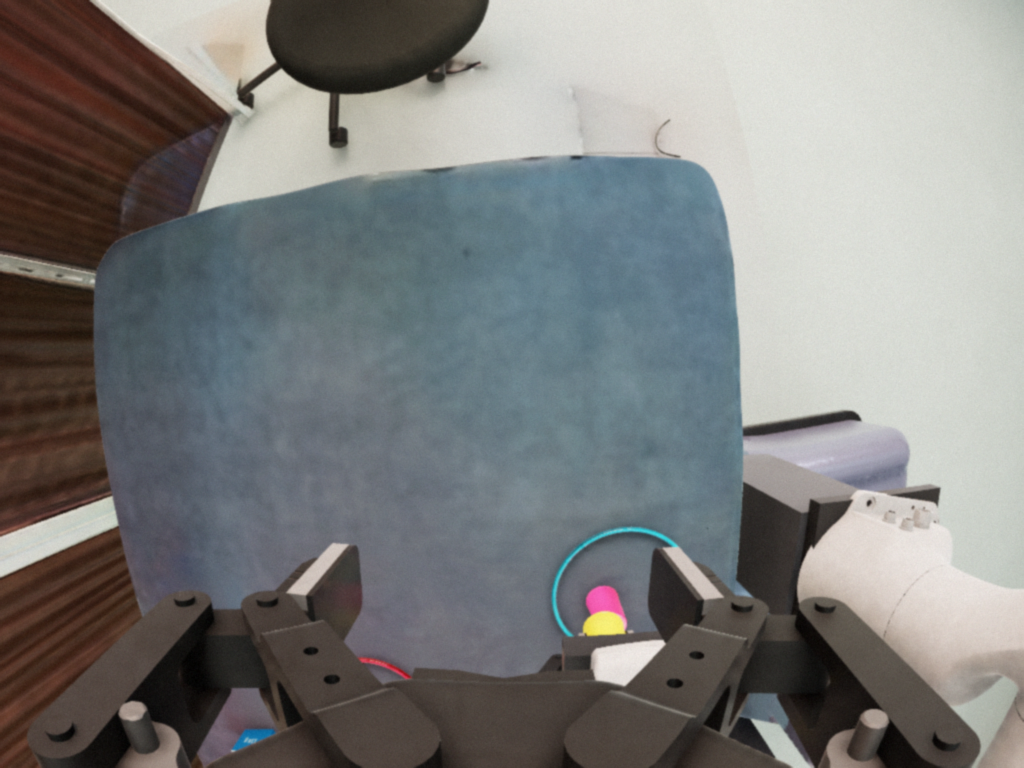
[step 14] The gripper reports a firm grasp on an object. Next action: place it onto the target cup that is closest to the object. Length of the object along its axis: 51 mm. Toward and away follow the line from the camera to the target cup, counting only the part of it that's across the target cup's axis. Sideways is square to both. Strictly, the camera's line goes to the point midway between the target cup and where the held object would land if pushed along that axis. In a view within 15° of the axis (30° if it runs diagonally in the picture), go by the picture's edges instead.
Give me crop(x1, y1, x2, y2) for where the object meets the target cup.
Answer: crop(560, 590, 660, 690)
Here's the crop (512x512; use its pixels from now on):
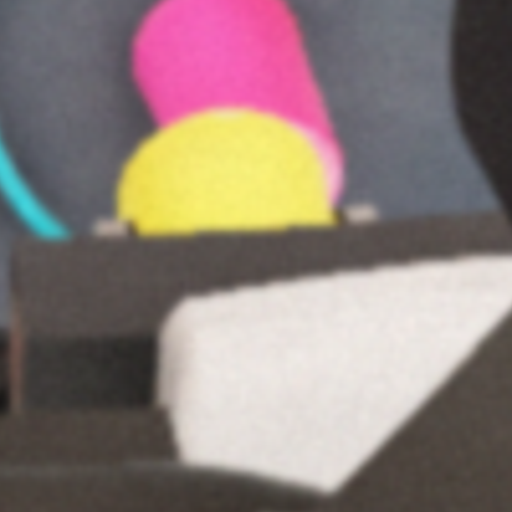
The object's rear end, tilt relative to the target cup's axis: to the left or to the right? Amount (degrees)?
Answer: 3° left
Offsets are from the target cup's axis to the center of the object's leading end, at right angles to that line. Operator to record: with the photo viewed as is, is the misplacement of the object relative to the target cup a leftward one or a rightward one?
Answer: Leftward
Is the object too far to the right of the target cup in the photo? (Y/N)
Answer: N
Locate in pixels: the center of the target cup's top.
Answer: [267, 186]
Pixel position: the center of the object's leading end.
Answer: [221, 197]
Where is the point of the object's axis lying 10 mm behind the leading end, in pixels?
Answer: [227, 225]
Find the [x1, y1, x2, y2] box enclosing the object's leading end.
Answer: [117, 108, 324, 282]
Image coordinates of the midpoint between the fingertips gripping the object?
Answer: [235, 278]
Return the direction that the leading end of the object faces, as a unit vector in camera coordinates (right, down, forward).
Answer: [0.05, -0.06, 1.00]
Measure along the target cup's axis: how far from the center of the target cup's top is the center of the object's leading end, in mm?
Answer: 2.6 mm
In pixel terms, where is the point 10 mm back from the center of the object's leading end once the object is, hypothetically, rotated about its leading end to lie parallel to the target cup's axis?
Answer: [231, 225]
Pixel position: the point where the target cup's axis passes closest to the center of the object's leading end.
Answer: [270, 193]
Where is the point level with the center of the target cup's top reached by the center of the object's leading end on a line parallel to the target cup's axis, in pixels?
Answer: [219, 190]
